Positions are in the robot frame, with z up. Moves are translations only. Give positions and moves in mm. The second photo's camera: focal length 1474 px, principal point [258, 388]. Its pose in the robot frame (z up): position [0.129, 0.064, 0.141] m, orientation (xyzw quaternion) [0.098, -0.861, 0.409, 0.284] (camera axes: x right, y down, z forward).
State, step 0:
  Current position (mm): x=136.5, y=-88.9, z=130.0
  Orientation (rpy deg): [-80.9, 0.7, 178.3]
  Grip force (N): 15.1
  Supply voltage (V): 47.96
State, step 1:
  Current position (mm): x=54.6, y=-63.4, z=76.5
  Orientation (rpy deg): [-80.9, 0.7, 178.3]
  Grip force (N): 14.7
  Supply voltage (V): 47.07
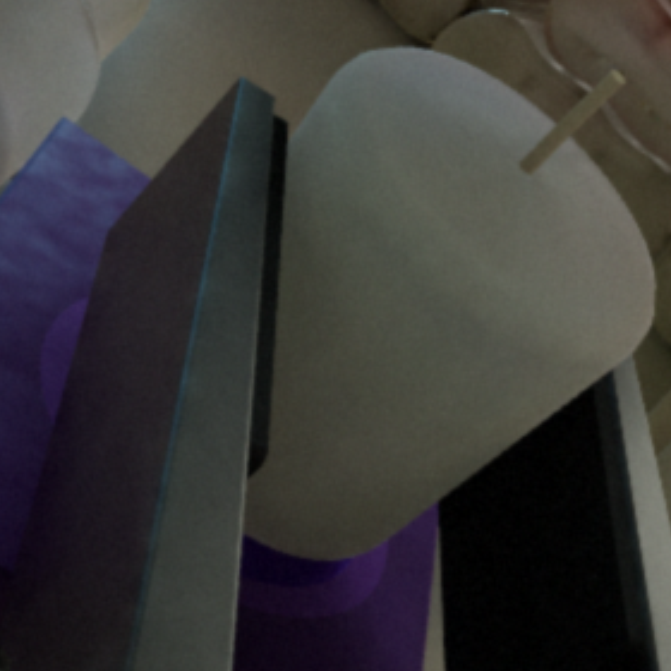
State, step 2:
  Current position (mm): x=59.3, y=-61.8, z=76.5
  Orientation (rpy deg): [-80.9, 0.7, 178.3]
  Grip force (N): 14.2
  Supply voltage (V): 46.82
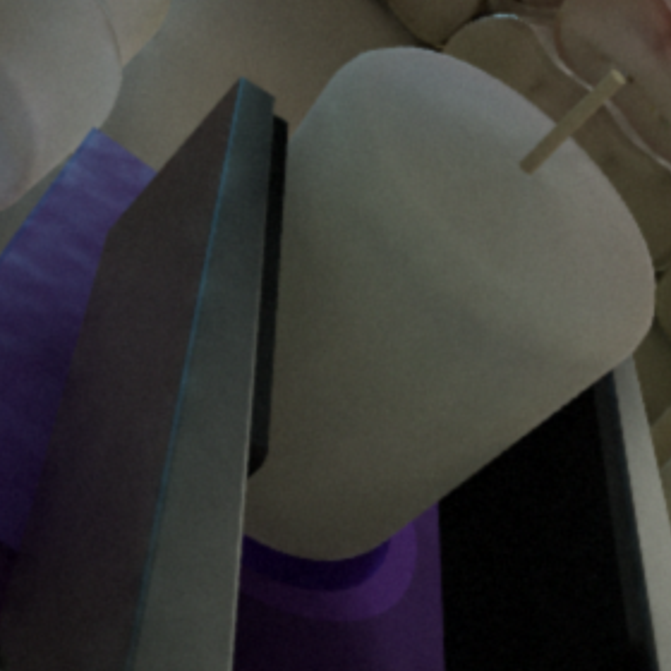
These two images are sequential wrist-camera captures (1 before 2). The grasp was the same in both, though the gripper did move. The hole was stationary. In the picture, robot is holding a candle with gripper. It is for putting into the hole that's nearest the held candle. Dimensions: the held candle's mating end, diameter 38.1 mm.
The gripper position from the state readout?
x=59.3, y=-61.8, z=76.5

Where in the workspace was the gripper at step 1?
x=54.6, y=-63.4, z=76.5

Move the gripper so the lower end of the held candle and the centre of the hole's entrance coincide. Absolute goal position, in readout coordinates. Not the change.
x=58.4, y=-63.5, z=72.4
